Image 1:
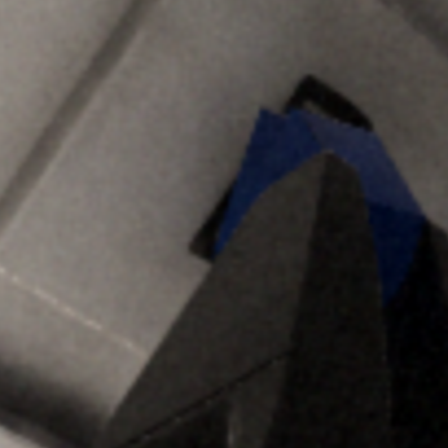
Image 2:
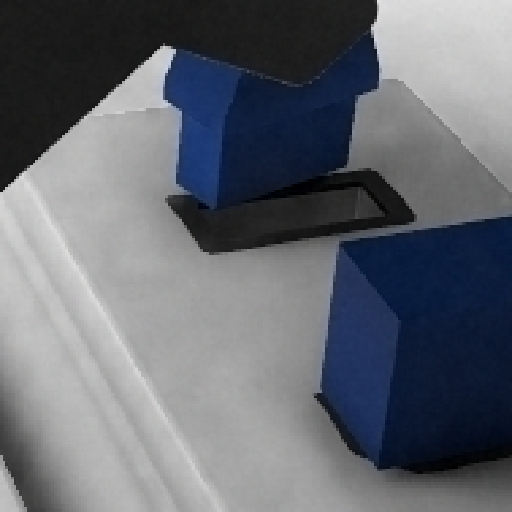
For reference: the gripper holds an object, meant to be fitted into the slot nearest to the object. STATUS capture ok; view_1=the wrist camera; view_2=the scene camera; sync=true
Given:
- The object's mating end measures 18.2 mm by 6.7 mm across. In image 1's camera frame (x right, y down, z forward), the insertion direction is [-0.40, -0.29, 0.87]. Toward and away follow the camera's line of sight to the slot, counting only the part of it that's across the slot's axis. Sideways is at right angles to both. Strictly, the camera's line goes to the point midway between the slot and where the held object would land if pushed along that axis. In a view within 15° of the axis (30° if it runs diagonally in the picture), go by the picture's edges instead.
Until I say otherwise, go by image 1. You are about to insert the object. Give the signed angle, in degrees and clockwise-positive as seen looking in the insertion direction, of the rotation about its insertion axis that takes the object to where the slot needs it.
+17.5°
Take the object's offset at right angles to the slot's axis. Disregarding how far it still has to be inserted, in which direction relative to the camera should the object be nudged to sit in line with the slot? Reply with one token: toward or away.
away
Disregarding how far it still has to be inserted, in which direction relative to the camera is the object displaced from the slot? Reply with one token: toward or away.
toward
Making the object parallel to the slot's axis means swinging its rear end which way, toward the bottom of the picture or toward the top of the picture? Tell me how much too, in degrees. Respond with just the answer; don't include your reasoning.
down, 1.0 degrees
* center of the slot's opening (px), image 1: x=284, y=184
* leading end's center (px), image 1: x=261, y=191
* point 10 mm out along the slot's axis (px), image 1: x=323, y=206
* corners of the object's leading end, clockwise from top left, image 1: x=260, y=106, x=311, y=122, x=261, y=273, x=210, y=261
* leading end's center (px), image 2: x=262, y=174
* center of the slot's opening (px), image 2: x=293, y=209
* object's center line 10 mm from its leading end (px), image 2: x=272, y=89
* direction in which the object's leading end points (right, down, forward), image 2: [-0.08, 0.84, 0.54]
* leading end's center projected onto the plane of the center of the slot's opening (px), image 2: x=260, y=195
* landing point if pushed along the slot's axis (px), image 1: x=251, y=185
